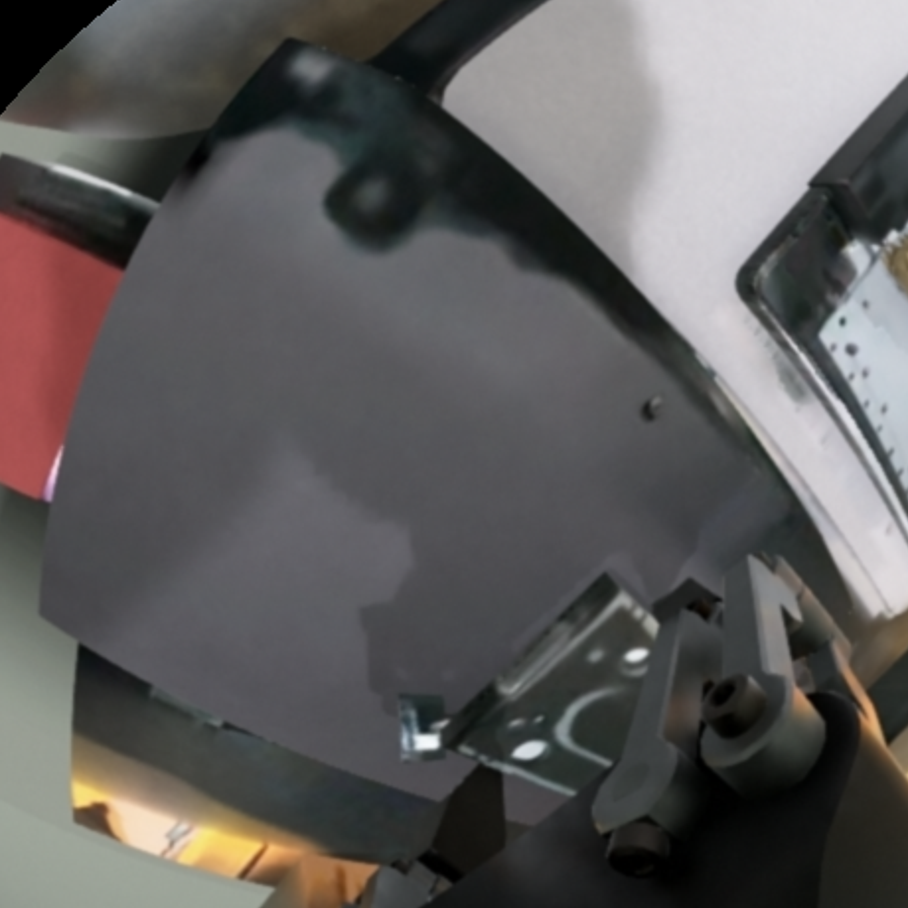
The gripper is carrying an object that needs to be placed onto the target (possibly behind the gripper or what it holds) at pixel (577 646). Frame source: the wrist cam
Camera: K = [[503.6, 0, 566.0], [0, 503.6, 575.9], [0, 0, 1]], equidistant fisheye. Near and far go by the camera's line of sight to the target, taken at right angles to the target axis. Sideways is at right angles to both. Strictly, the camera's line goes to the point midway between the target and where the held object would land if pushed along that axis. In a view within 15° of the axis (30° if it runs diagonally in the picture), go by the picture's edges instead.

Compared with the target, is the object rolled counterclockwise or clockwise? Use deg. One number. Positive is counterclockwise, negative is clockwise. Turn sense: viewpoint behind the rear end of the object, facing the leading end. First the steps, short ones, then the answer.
Across its leading end, its midline runs from (536,775) to (681,646)
Matched to the target, that would run from (538,776) to (680,644)
So it's rolled about 2° clockwise
So: -2
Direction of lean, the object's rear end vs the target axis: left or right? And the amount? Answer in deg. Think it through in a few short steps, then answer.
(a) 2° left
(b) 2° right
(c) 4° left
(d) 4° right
Leading end at (606,714)
10 mm back along its center line: (618,734)
If it were straight, that would be at (617,736)
The difference has a component of 1.2 px right
At about 2.96 px/mm, that's 1.2 / 2.96 = 0.4 mm
Its rear end leans asin(0.4 / 10) = 2° that way, so its leading end points left
So: b
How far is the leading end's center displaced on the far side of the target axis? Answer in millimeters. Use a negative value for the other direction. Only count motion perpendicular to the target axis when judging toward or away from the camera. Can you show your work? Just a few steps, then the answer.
Leading end at (606,714), target at (577,646)
Gap along the axis ≈ 6.5 mm
Pushed straight on, it lands at (600,701)
Its miss has a component of 59.6 px to the far side
Scale that way ≈ 1.89 px/mm
Offset = 59.6 / 1.89 = 31.5 mm
So: 31.5
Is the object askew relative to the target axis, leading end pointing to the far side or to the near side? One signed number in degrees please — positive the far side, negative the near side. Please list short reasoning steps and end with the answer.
If it were straight, the object would be seen about 55° from end-on
It's seen about 50° from end-on
Its rear end leans 55 - 50 = 5° to the near side, so its leading end points to the far side
So: 5
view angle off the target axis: 46°
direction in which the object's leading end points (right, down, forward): [-0.33, -0.46, 0.83]
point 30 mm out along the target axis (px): (613,716)
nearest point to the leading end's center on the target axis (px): (584,660)
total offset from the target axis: 31.5 mm
